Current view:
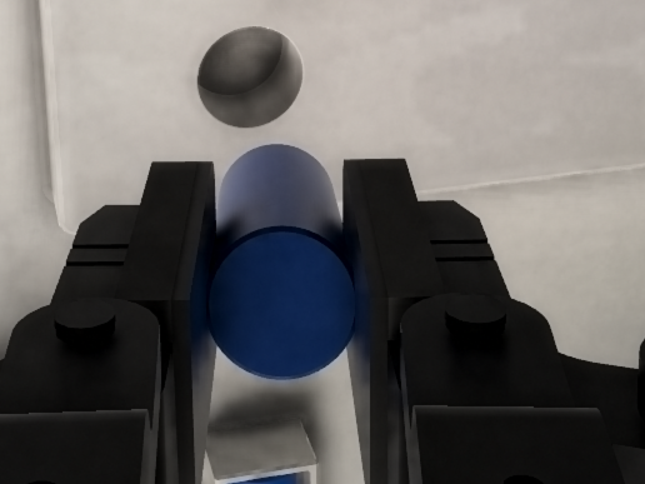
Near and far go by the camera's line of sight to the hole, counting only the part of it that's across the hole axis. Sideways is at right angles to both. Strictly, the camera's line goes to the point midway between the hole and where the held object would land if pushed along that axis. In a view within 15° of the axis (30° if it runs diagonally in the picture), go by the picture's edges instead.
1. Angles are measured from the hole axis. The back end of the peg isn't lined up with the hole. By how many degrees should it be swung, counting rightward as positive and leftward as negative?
+5°

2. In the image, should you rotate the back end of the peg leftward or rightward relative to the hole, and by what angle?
Rightward, 5°

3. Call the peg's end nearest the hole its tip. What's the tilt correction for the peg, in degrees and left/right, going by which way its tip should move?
5° left

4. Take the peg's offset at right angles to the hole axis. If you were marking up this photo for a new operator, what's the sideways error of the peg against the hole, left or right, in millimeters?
Left, 5.5 mm

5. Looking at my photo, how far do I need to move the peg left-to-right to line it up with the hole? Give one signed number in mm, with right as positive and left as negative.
+5.5 mm

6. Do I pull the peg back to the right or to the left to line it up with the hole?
right

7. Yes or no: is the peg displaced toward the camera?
No

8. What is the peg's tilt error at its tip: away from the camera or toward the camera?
The tip is off by 19° away from the camera.

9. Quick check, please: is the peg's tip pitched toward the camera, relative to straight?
No
